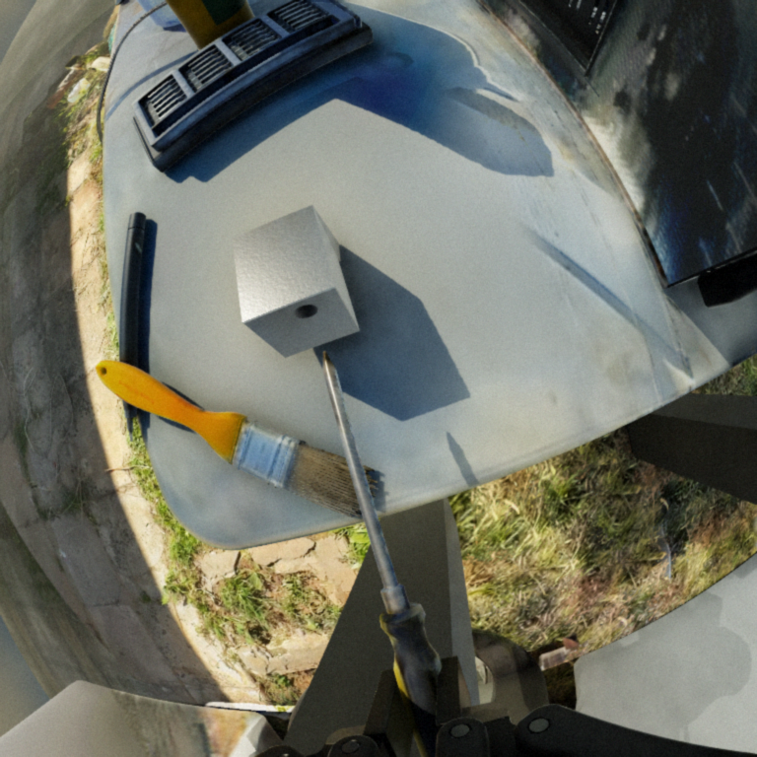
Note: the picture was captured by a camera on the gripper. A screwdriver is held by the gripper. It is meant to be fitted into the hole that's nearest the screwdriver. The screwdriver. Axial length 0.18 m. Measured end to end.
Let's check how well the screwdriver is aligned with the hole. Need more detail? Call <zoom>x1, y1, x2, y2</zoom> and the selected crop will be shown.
<zoom>240, 260, 420, 440</zoom>
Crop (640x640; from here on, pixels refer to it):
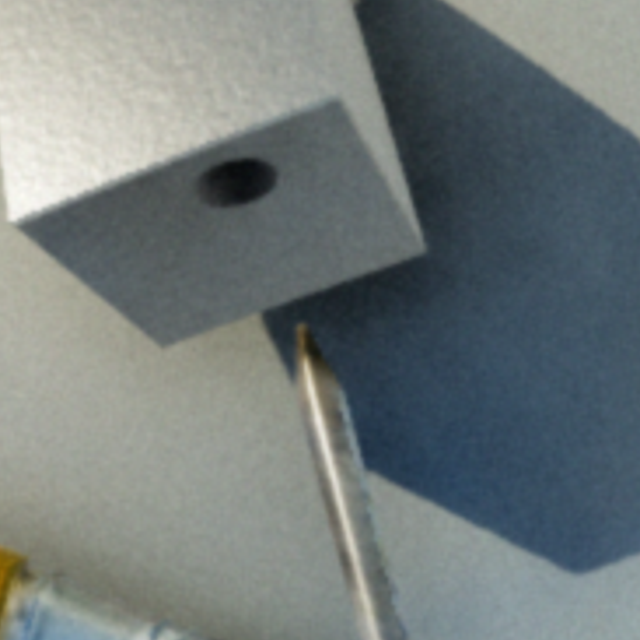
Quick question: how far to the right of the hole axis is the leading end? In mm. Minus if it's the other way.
3
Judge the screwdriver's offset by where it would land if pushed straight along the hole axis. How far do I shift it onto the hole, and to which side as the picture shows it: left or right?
3 mm to the left
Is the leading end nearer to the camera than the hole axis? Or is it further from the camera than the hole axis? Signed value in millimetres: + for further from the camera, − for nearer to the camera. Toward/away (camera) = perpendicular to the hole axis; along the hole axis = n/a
3
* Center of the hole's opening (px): (235, 183)
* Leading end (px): (302, 325)
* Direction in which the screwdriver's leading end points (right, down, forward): [-0.27, -0.92, 0.30]
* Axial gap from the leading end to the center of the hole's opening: 16 mm
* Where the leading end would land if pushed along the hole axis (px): (267, 189)
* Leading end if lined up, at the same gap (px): (269, 322)
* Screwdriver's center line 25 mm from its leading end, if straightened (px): (363, 559)
